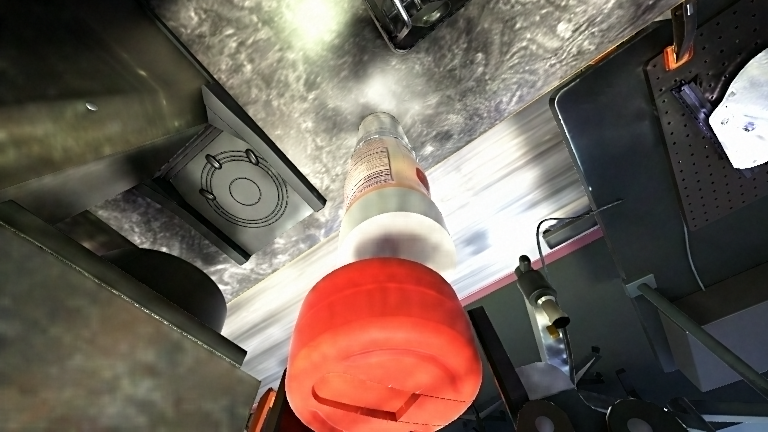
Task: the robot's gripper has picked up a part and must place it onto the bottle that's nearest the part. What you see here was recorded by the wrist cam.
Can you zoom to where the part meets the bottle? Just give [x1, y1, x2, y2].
[250, 92, 590, 432]
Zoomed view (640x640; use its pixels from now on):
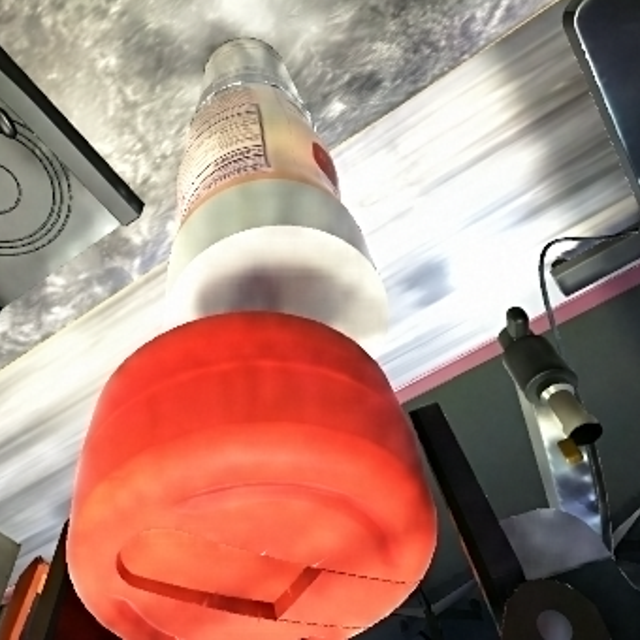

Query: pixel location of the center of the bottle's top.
[276, 330]

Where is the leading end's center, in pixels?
[245, 435]

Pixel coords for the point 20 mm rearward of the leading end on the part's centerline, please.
[250, 515]

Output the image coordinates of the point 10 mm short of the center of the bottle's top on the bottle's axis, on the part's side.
[279, 354]

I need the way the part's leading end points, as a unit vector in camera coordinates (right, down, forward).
[-0.06, -0.47, 0.88]

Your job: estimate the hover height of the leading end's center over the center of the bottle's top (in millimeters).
31.0

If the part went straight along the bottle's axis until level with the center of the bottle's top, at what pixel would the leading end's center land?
[243, 349]

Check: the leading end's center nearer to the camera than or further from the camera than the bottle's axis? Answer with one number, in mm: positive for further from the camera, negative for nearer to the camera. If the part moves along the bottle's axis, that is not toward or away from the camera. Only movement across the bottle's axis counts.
+6.1

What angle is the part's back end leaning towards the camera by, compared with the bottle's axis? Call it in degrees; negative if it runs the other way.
0.0

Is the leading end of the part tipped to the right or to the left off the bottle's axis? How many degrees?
1.2° left

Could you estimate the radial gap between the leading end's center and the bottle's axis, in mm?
11.9
